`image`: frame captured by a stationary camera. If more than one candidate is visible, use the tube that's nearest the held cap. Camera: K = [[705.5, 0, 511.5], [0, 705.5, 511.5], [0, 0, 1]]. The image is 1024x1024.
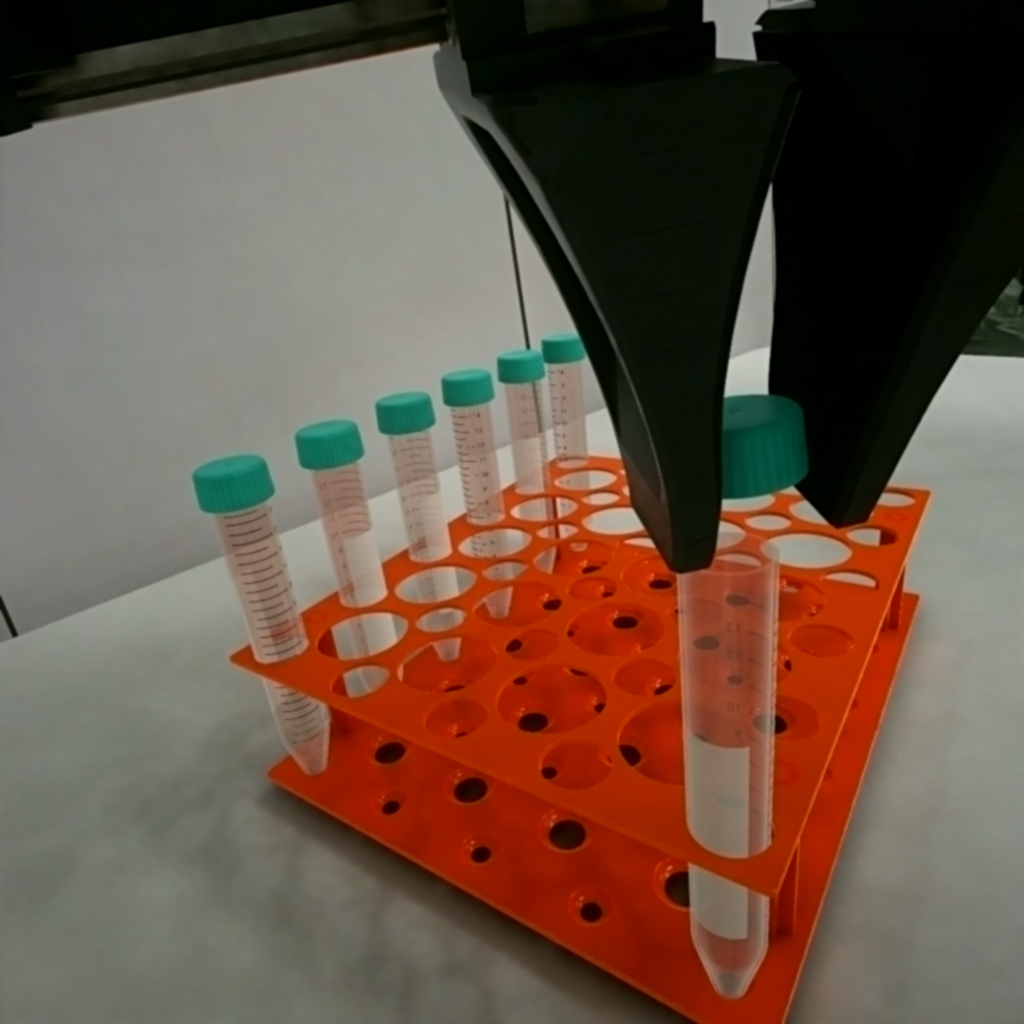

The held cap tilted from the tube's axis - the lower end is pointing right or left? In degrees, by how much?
Right, 5°

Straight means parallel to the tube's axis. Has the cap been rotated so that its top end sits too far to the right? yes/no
no

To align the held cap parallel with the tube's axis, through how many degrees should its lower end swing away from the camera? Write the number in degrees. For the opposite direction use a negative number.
-1

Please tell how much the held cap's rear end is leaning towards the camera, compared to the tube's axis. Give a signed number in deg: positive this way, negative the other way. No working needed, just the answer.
1

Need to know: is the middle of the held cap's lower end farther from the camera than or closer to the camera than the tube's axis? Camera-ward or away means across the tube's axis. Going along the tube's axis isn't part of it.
Farther

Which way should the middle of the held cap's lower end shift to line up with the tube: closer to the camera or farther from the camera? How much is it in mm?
Closer, 2 mm

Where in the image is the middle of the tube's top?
[726, 551]

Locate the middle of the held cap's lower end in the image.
[738, 473]

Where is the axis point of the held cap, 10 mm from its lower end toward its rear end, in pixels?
[734, 415]

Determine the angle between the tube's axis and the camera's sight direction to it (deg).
63°

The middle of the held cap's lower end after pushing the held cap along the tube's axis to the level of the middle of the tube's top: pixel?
[738, 547]
